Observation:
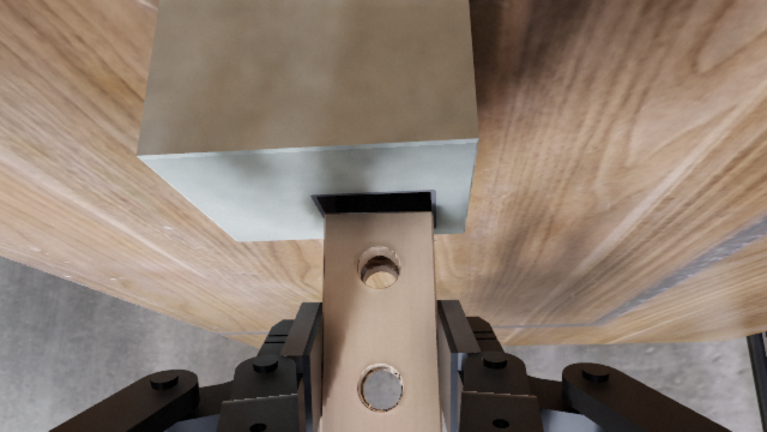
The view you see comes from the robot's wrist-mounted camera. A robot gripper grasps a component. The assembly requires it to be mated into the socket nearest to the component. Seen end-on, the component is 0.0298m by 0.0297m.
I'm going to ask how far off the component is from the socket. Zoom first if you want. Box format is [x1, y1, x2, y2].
[240, 62, 610, 432]
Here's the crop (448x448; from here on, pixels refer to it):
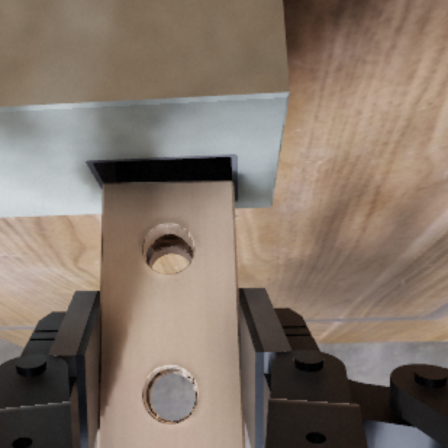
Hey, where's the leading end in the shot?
[169, 200]
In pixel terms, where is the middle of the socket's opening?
[168, 183]
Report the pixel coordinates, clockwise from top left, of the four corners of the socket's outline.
[92, 162], [231, 156], [232, 200], [115, 204]
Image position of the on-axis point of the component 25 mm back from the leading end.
[170, 302]
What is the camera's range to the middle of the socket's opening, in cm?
16.1 cm
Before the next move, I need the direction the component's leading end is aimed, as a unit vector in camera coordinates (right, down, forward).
[-0.01, -0.95, 0.32]
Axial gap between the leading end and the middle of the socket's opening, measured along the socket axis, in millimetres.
2.2 mm
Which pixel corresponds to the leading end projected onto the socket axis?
[168, 191]
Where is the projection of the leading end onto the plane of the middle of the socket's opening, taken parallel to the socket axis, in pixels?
[169, 191]
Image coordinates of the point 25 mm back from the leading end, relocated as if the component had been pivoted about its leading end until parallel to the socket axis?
[170, 302]
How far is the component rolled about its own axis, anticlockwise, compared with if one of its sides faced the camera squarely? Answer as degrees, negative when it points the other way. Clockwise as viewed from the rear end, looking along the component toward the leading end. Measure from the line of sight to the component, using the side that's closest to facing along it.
1
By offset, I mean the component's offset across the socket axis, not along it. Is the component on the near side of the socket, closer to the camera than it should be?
No
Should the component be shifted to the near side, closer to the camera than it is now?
Yes
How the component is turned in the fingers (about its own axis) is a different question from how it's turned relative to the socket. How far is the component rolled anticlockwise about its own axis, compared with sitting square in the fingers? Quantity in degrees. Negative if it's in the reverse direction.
1
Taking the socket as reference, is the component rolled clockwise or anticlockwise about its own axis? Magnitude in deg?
4° clockwise
